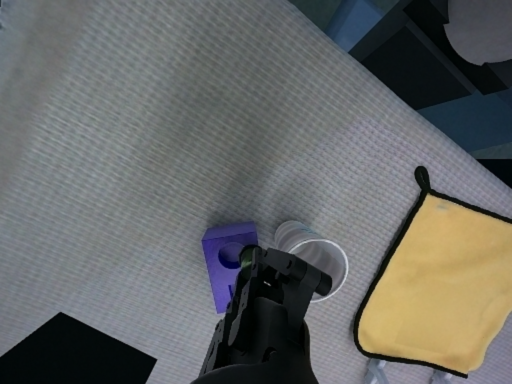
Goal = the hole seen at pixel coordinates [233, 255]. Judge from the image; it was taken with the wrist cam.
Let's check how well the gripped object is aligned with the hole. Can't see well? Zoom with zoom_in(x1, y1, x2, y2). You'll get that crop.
zoom_in(200, 190, 310, 300)
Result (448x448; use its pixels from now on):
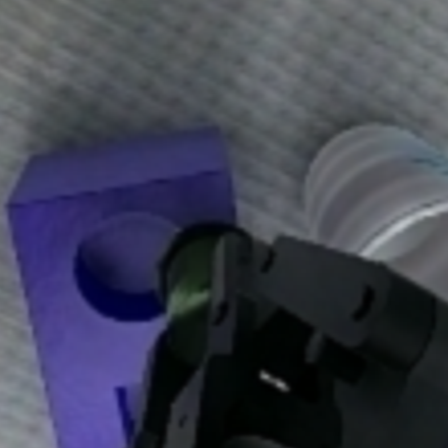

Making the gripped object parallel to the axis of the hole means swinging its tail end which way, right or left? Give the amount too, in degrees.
right, 4.1 deg
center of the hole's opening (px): (134, 268)
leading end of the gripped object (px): (212, 274)
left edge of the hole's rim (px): (73, 271)
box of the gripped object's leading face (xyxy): [154, 220, 270, 328]
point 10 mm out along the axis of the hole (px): (133, 286)
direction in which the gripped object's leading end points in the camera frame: [-0.01, -0.16, 0.99]
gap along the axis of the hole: 10.3 mm
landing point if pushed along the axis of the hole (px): (210, 257)
